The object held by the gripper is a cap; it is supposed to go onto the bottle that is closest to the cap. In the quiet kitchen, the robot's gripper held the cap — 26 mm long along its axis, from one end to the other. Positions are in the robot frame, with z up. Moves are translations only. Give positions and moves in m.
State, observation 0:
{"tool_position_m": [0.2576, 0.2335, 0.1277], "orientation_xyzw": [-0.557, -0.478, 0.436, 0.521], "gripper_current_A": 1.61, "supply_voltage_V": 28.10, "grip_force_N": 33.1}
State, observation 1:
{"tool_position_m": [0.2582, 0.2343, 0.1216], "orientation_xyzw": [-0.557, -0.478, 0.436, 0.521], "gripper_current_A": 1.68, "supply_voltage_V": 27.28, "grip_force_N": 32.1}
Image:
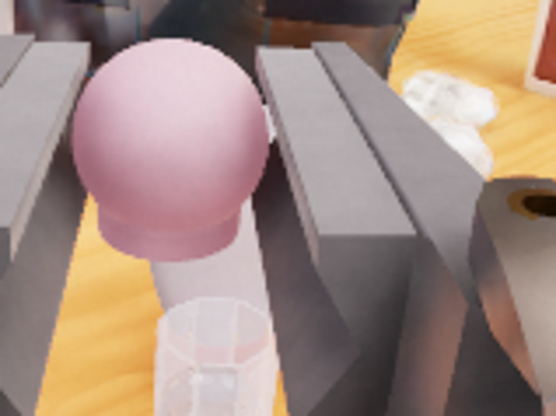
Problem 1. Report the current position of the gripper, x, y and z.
[0.2582, 0.2343, 0.1216]
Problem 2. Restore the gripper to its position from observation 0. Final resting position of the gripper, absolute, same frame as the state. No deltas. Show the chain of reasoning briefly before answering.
Now at [0.2582, 0.2343, 0.1216]
Move by [-0.0006, -0.0008, 0.0061]
x: 0.2582 - 0.0006 = 0.2576
y: 0.2343 - 0.0008 = 0.2335
z: 0.1216 + 0.0061 = 0.1277
Answer: [0.2576, 0.2335, 0.1277]
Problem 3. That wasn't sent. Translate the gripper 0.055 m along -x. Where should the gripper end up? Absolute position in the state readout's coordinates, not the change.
[0.2032, 0.2343, 0.1216]
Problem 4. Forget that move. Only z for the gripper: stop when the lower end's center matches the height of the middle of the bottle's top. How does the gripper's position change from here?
[0.0000, 0.0000, -0.0162]
